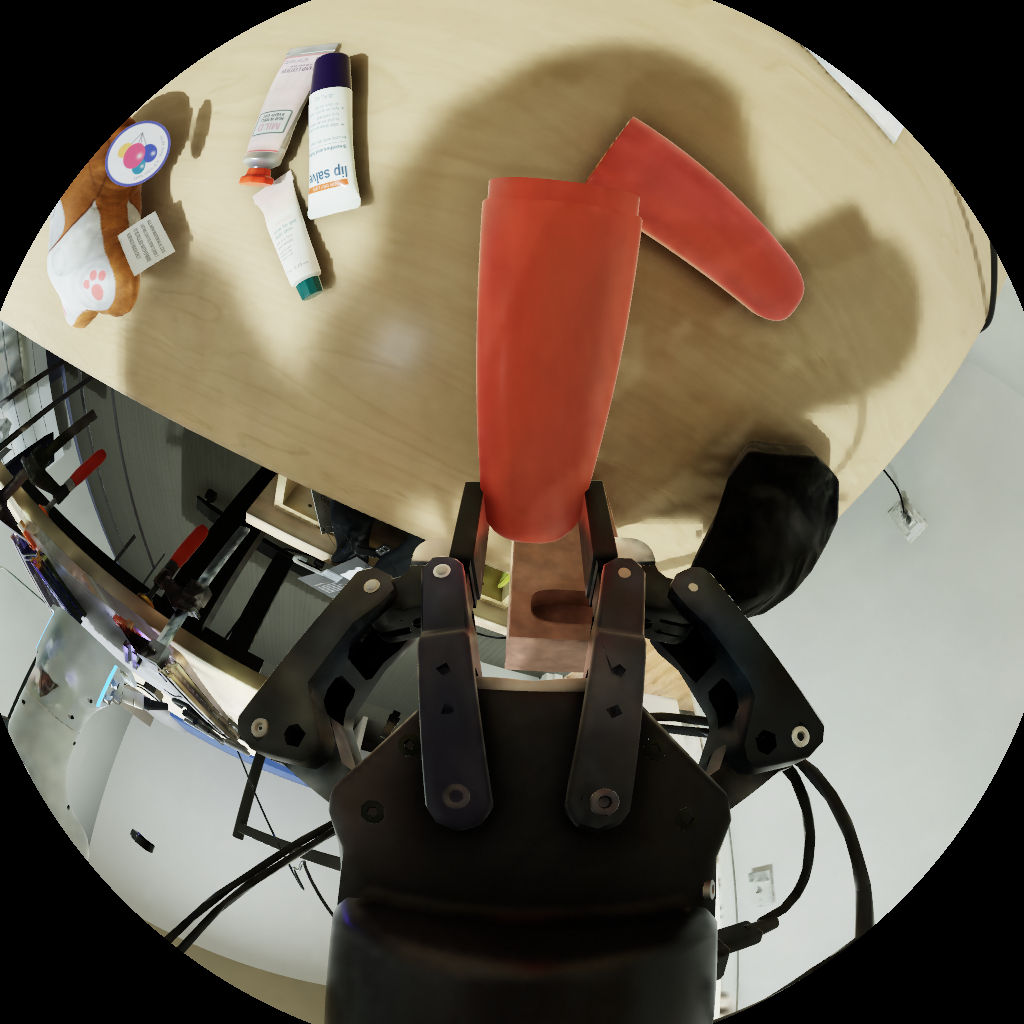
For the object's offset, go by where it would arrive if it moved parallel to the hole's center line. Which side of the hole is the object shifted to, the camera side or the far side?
The far side, 6.8 mm.
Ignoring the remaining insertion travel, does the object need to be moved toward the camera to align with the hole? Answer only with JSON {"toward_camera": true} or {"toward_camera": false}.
{"toward_camera": true}
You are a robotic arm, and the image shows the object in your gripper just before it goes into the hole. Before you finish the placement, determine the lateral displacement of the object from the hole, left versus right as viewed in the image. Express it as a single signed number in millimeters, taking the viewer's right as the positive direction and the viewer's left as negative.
-23.1 mm
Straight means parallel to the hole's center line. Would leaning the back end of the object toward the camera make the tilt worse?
No
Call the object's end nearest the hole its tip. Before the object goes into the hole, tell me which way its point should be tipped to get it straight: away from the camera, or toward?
Away
